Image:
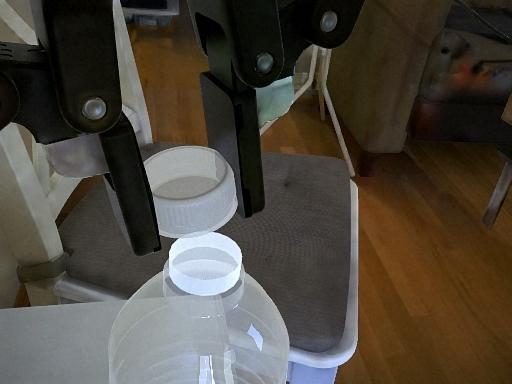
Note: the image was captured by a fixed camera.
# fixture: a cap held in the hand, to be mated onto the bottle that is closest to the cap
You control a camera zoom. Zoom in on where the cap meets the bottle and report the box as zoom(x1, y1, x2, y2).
zoom(100, 130, 270, 300)
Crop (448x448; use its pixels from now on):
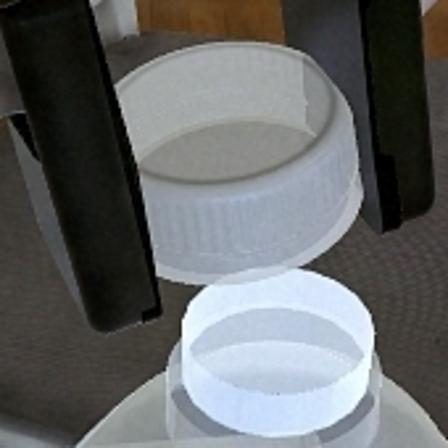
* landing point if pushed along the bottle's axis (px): [229, 316]
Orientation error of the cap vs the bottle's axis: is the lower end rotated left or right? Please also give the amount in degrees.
right, 8°
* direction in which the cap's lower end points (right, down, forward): [0.03, 0.77, 0.64]
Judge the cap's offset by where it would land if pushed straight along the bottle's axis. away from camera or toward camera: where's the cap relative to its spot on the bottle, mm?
away from camera, 1.4 mm
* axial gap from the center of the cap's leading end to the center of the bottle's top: 17.1 mm
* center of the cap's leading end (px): [234, 194]
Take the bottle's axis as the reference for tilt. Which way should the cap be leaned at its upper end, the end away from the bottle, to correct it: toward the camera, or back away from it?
Back away from it
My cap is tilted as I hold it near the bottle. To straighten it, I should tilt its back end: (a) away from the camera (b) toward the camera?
a
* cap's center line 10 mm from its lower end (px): [222, 120]
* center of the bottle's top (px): [278, 326]
